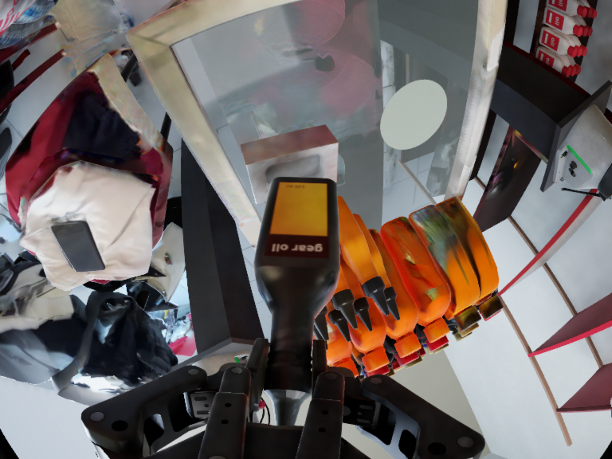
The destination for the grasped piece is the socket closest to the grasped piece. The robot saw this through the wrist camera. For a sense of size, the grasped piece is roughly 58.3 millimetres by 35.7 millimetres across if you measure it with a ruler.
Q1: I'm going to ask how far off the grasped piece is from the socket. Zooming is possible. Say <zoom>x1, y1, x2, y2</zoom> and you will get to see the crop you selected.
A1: <zoom>120, 90, 480, 450</zoom>
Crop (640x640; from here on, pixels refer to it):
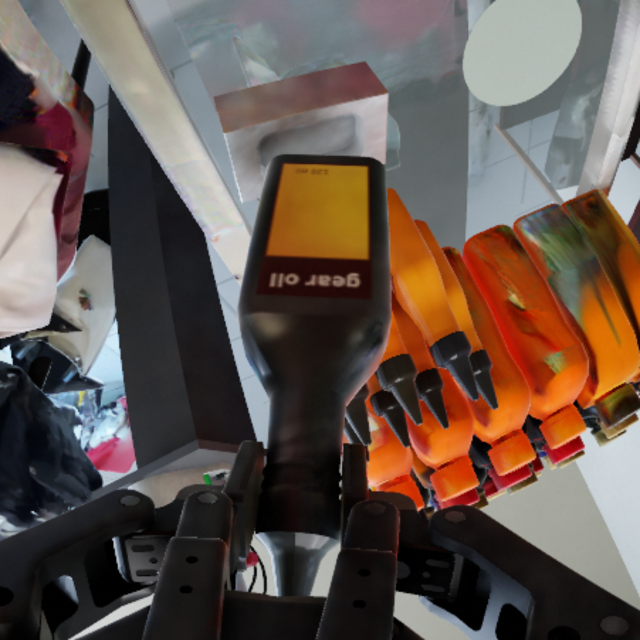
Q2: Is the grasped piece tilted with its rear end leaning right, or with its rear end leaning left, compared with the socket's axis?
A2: Left
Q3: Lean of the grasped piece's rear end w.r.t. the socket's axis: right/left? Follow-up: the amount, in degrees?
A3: 18.2° left
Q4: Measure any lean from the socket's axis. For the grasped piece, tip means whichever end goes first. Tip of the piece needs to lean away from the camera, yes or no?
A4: No
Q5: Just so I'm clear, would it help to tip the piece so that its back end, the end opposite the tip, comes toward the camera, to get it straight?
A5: No
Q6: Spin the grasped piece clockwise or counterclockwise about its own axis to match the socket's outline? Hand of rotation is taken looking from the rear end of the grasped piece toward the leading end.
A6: Counterclockwise
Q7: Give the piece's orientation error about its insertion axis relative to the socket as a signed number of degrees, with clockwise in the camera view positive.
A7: 4.1°
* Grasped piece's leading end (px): (326, 179)
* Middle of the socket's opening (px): (312, 148)
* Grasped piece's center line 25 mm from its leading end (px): (323, 213)
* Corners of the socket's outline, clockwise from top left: (253, 137), (364, 109), (364, 160), (264, 186)
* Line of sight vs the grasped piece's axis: 38.4°
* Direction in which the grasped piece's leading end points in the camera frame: [0.05, -0.72, 0.70]
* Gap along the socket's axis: 0.0246 m
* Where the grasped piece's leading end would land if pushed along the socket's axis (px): (312, 149)
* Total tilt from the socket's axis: 22.1°
